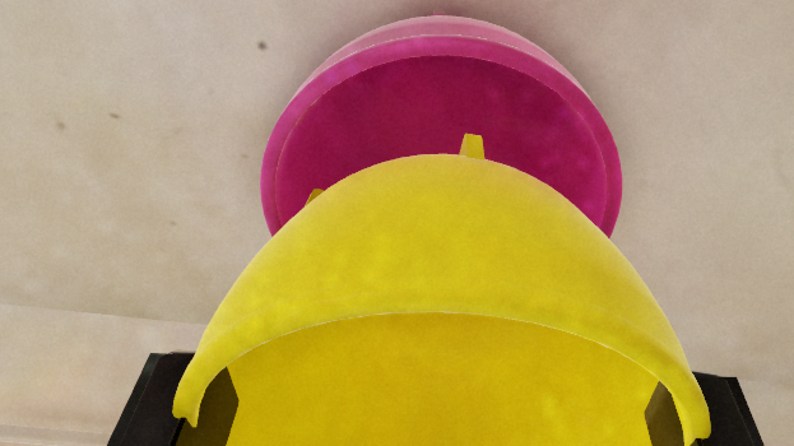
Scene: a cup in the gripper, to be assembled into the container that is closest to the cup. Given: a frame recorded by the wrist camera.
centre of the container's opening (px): (440, 212)
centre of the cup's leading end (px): (442, 244)
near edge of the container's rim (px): (439, 54)
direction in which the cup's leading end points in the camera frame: [0.03, -0.62, 0.78]
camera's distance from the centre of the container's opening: 9.4 cm
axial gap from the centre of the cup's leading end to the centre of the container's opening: 5 mm
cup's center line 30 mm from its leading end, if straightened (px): (443, 413)
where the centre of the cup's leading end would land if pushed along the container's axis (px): (442, 226)
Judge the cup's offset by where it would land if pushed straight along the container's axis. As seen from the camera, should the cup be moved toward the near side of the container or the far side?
near
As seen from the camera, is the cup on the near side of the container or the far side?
far
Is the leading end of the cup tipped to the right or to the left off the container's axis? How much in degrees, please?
right, 1.1°
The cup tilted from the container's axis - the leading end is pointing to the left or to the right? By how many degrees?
right, 1.1°
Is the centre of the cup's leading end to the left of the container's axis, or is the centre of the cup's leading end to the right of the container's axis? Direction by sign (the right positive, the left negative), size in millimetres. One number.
0
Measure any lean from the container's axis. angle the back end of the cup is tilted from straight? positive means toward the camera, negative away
-5.2°
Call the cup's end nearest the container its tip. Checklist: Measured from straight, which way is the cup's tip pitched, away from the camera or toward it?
The tip is pitched 5.2° toward the camera.
